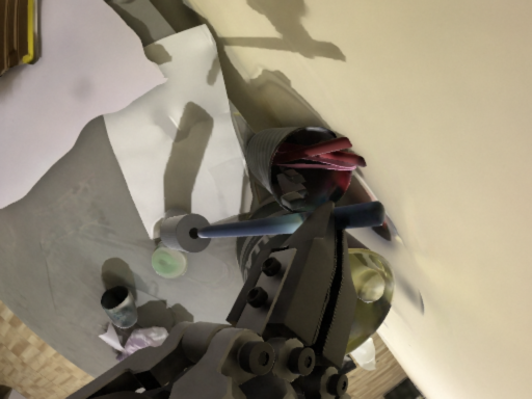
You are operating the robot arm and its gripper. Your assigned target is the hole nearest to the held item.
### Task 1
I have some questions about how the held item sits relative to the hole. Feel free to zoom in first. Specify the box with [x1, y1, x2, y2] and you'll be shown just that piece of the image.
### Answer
[120, 180, 230, 290]
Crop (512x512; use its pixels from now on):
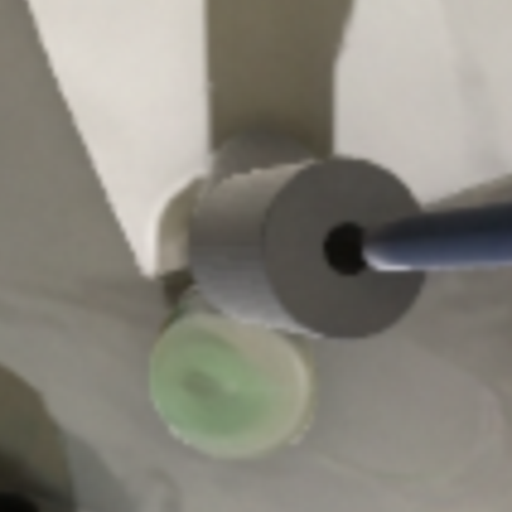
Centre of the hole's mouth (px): [348, 248]
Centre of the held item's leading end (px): [383, 244]
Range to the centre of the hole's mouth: 21.8 cm
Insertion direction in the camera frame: [-0.61, 0.11, 0.79]
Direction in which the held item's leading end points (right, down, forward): [-0.62, 0.14, 0.77]
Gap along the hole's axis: 20.3 mm
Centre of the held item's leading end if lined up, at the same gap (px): [394, 249]
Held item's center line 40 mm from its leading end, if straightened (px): [501, 244]
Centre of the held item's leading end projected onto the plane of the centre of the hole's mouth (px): [338, 244]
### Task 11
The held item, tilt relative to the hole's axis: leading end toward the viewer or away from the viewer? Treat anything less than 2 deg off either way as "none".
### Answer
none
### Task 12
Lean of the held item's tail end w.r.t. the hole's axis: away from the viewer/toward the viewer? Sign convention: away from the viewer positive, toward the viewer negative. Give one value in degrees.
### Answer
0.8
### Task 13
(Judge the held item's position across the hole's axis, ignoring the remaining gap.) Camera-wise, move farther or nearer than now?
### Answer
Farther
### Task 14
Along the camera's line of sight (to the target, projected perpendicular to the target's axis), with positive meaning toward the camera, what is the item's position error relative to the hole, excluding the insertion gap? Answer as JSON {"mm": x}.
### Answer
{"mm": 2.1}
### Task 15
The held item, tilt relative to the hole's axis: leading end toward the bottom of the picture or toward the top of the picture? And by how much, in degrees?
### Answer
Down, 2.0 deg
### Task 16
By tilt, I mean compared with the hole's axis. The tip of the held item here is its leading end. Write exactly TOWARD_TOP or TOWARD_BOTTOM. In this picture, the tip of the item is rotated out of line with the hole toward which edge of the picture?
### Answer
TOWARD_BOTTOM
